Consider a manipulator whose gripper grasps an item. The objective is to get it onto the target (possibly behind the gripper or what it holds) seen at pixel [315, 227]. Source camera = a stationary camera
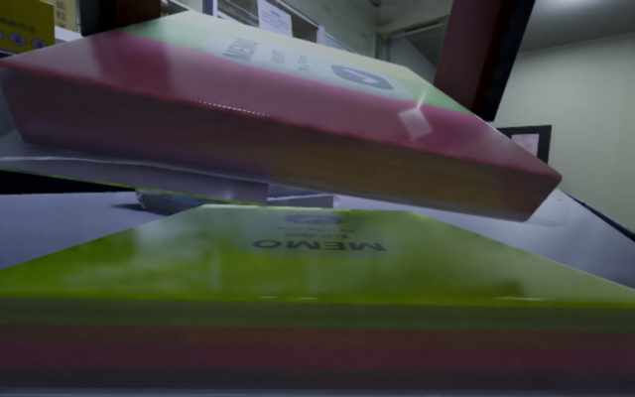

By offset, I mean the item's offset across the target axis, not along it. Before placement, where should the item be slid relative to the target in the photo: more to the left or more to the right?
It should be slid more to the right.

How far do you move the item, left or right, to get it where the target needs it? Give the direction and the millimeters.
4 mm right

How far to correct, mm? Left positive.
-4 mm

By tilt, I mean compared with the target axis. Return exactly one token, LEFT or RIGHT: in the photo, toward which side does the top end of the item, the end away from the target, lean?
RIGHT

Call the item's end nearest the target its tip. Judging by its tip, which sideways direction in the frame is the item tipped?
Left

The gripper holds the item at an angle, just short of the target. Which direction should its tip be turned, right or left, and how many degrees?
Right, 11.0 degrees

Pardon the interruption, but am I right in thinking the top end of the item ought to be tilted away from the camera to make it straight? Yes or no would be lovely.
Yes

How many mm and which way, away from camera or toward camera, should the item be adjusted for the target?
10 mm toward the camera.

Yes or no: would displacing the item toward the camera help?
Yes

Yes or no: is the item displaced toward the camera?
No
